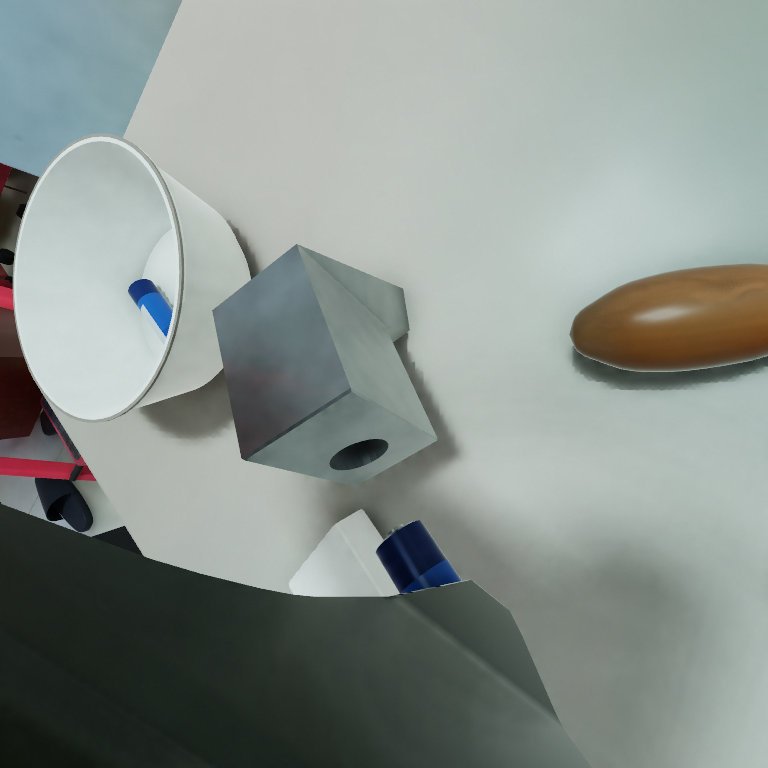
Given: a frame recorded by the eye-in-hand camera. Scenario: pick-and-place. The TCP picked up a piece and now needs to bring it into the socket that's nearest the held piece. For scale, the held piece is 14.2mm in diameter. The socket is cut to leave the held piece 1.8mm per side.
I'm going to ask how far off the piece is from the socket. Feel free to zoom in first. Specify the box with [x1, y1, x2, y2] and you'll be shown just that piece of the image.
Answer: [260, 380, 520, 640]
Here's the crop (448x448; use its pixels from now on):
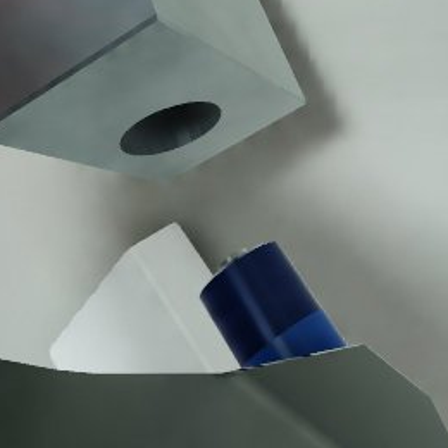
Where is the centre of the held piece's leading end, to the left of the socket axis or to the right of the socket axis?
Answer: right
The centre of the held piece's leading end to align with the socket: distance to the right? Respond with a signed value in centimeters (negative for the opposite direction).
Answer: -0.21
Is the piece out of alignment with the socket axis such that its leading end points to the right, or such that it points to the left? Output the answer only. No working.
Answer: left
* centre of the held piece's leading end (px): (231, 259)
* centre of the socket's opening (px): (171, 129)
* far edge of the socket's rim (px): (178, 147)
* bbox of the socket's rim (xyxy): [119, 101, 221, 155]
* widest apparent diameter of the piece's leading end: 80 px
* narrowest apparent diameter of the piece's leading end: 17 px
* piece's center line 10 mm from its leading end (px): (269, 318)
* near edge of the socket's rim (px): (163, 108)
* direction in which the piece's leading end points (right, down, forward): [-0.54, -0.70, 0.47]
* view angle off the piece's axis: 77.9°
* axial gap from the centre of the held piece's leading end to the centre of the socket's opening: 2.31 cm
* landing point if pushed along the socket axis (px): (182, 124)
